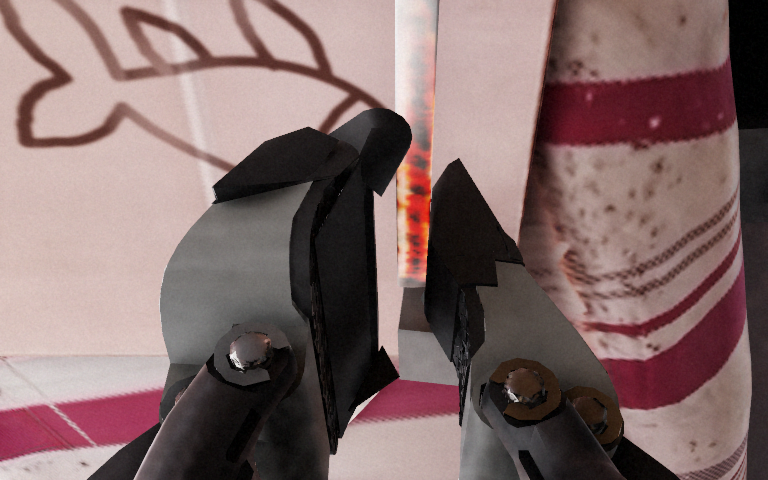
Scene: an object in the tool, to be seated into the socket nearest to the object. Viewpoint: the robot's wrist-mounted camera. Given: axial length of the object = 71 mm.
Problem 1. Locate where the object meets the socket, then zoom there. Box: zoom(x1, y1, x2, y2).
zoom(330, 160, 540, 370)
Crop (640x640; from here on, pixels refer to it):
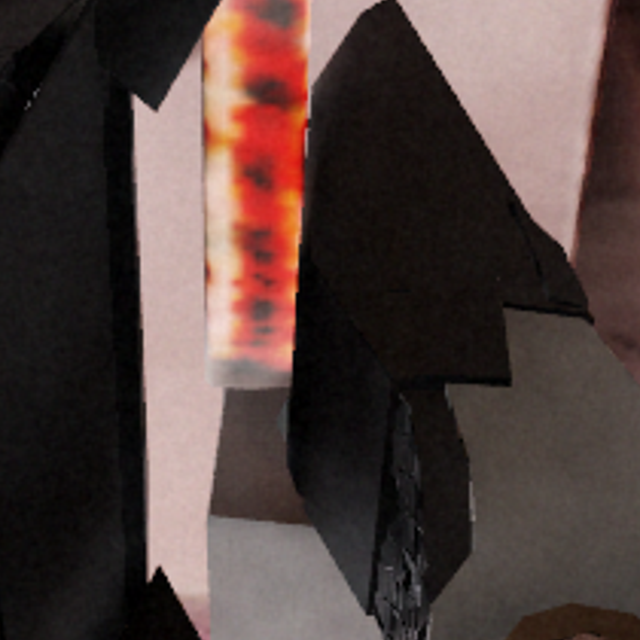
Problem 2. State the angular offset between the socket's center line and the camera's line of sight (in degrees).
31°
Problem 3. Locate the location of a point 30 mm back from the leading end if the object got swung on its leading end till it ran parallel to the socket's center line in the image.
(250, 111)
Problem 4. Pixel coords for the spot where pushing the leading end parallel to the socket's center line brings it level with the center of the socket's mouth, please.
(251, 439)
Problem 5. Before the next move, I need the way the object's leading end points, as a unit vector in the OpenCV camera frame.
[0.02, 0.70, 0.71]
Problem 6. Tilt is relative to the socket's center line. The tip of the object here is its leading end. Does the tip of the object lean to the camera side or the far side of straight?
It leans to the camera side, by 8°.
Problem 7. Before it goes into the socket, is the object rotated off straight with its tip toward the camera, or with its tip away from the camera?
It's rotated with its tip toward the camera.
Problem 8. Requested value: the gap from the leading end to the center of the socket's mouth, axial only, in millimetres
7.6 mm
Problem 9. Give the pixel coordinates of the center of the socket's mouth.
(348, 422)
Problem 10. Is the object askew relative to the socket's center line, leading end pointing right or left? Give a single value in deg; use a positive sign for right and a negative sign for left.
0
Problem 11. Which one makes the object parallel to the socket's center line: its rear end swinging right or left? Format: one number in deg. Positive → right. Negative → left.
0
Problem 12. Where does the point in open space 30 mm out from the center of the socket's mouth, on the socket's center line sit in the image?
(366, 171)
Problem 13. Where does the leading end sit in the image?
(251, 384)
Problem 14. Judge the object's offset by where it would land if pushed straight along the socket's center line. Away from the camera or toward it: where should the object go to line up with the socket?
Away from it
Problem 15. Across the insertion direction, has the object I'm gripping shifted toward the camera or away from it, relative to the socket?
It has shifted toward the camera.
